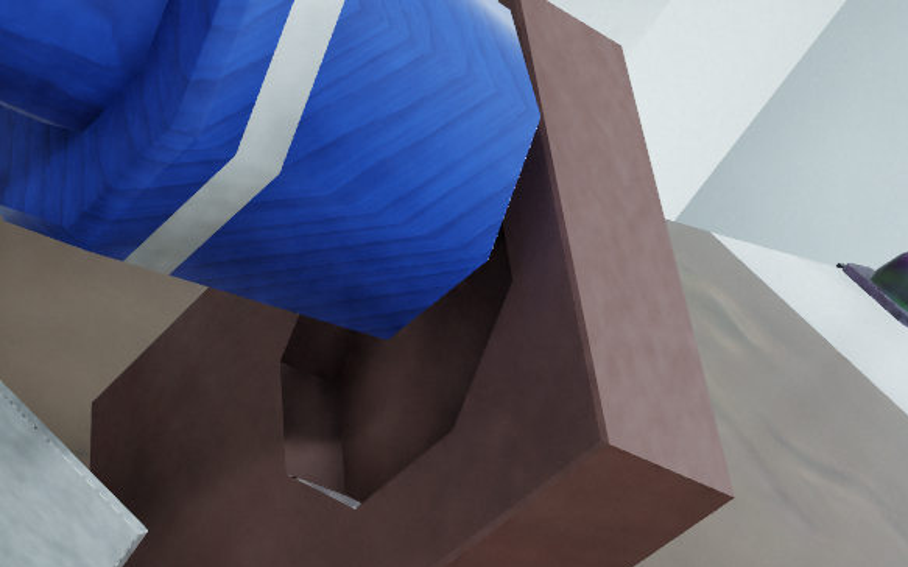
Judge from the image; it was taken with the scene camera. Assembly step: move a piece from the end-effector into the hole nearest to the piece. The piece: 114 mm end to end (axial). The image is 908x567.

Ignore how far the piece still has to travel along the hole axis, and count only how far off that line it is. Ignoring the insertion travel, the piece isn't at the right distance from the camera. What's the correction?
Move it farther from the camera.

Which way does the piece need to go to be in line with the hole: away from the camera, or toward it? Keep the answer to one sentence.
It needs to go away from the camera.

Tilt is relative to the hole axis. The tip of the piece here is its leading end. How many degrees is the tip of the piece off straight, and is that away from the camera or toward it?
6°, away from the camera

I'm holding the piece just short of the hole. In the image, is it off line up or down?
up

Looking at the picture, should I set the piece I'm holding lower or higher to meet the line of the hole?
lower
